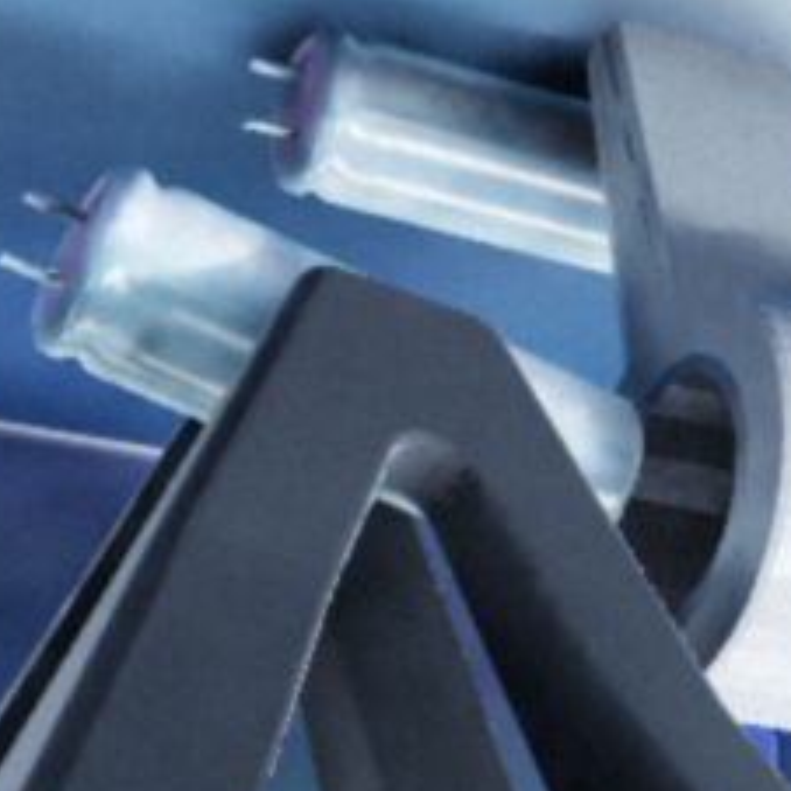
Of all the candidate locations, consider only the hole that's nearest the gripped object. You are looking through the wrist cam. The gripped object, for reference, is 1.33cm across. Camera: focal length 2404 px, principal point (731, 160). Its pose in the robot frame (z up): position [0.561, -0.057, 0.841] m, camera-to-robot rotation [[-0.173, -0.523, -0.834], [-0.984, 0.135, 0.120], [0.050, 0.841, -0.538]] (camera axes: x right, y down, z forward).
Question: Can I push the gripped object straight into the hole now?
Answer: Not yet. Swing the gripped object's tail end 12 deg toward the bottom of the picture and 3 deg to the near side, pivoting on its leading end. Shift the gripped object 8.8 mm to the near side. Then guide it straight in.
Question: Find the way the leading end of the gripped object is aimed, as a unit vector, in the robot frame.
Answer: [-0.67, -0.71, 0.21]
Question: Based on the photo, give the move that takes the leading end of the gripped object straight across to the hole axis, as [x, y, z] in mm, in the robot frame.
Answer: [6.2, -5.3, 3.4]
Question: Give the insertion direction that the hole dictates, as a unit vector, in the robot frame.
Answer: [-0.65, -0.76, 0.00]
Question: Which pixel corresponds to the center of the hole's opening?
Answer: (675, 492)
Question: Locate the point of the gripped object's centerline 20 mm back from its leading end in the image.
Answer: (349, 377)
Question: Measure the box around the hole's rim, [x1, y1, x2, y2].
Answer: [617, 373, 736, 612]
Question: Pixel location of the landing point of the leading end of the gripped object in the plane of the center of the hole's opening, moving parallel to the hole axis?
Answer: (617, 493)
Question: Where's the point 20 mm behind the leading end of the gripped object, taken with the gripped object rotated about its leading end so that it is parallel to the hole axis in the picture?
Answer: (334, 438)
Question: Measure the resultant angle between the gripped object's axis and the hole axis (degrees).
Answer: 13
